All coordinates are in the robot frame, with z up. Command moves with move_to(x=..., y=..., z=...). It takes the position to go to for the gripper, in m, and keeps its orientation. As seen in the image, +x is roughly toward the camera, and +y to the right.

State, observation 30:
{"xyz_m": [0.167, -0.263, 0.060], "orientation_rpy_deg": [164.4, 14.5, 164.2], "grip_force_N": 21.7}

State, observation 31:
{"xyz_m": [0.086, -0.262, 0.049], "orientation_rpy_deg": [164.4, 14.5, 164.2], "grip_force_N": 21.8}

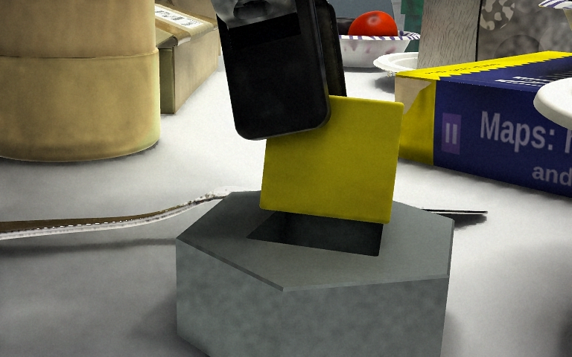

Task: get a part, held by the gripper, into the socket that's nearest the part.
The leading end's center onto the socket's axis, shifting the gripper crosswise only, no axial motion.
move_to(x=0.089, y=-0.263, z=0.049)
